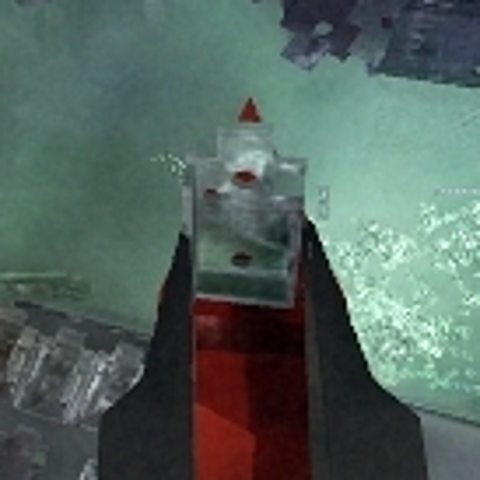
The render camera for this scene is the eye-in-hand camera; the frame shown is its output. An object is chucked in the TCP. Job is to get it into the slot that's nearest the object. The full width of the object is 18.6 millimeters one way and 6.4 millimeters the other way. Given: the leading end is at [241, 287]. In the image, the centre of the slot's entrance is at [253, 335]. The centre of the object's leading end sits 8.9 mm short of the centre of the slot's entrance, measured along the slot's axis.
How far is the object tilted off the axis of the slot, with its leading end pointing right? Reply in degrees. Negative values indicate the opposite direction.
0
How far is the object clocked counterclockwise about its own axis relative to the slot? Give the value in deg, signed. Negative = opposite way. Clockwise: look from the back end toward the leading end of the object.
-5
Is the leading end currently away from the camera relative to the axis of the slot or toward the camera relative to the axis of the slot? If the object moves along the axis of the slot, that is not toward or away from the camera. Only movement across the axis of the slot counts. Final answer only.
away
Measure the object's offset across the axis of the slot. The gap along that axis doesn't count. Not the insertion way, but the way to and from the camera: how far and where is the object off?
2.8 mm too far from the camera
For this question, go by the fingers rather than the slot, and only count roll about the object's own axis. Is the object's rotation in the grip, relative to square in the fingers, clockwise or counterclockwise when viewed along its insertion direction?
Clockwise
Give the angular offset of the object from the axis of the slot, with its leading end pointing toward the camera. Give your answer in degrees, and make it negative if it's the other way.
-10
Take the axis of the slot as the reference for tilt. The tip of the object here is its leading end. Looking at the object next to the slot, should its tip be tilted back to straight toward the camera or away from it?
Its tip should be tilted back toward the camera.
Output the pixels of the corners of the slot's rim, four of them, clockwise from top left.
[197, 316], [308, 321], [311, 356], [195, 350]
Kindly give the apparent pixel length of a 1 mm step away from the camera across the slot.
4.4
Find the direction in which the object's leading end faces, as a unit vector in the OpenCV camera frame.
[0.05, 0.76, 0.65]
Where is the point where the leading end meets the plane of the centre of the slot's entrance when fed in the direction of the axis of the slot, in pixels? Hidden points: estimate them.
[240, 322]
